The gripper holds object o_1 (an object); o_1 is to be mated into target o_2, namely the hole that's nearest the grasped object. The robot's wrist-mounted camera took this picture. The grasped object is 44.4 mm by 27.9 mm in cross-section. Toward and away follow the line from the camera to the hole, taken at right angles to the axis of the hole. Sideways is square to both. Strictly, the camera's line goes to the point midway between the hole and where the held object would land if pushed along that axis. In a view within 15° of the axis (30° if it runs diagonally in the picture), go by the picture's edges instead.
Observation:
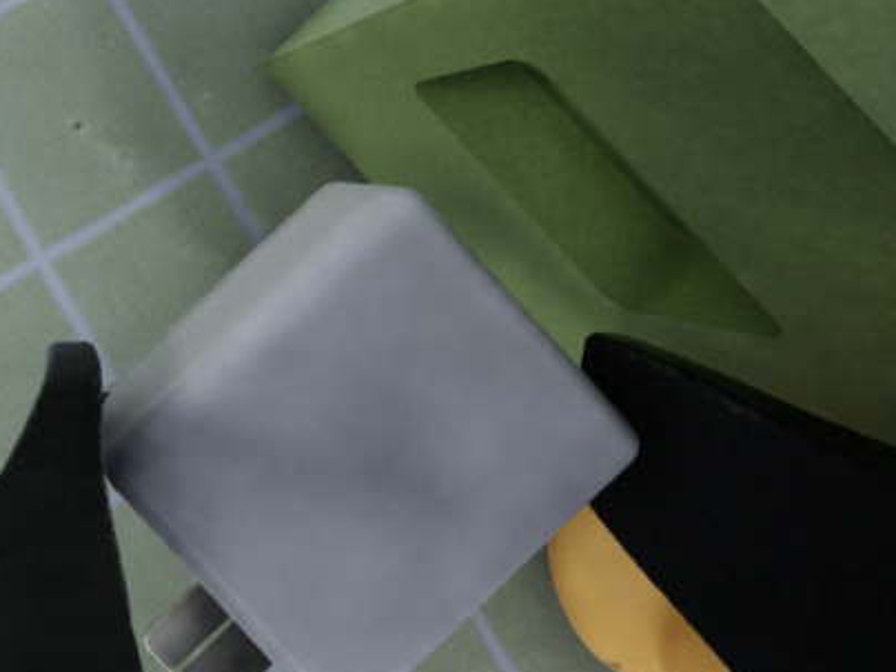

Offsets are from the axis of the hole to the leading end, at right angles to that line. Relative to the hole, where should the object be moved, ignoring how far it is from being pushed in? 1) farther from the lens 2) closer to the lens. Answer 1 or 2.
2
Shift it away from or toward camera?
Toward
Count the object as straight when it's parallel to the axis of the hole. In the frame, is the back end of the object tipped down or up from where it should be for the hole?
up
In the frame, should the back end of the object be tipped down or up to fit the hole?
down
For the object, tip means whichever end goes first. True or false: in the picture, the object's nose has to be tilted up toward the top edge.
True
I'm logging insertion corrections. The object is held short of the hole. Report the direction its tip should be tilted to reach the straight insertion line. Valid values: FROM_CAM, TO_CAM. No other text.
FROM_CAM
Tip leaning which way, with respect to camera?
Toward the camera.
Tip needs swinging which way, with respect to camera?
Away from the camera.
